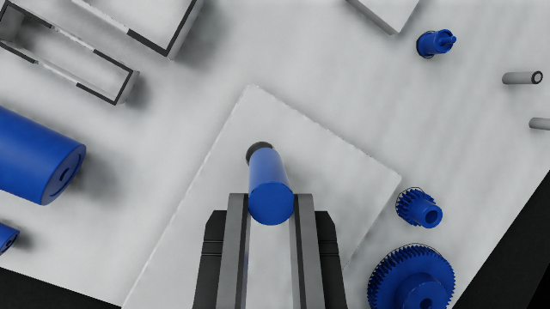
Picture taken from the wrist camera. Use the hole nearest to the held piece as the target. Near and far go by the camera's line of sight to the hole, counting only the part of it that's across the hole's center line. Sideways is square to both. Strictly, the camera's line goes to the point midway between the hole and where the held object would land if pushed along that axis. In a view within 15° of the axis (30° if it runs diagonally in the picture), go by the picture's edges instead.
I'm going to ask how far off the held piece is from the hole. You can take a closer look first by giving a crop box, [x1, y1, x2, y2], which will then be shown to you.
[230, 120, 330, 220]
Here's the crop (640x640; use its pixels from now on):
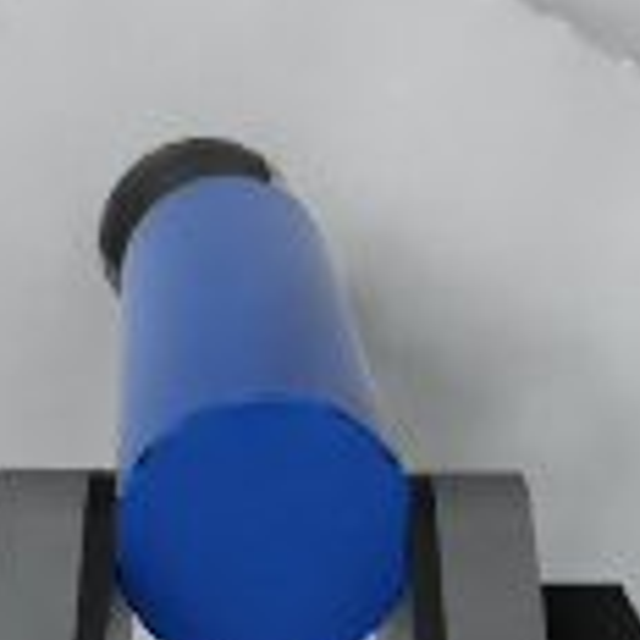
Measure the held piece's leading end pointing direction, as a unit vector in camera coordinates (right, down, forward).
[-0.07, -0.25, 0.96]
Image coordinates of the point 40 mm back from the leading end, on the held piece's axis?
(255, 474)
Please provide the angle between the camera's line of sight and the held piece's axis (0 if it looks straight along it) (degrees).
17°
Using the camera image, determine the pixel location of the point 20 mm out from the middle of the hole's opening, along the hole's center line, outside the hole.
(241, 301)
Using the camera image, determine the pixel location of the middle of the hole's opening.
(202, 238)
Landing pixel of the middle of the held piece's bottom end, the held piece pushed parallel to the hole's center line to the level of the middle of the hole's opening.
(204, 238)
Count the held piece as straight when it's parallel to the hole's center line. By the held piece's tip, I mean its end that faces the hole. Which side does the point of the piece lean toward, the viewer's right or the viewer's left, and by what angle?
The viewer's right, 6°
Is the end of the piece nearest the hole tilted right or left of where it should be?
right
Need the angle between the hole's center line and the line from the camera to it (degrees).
16°
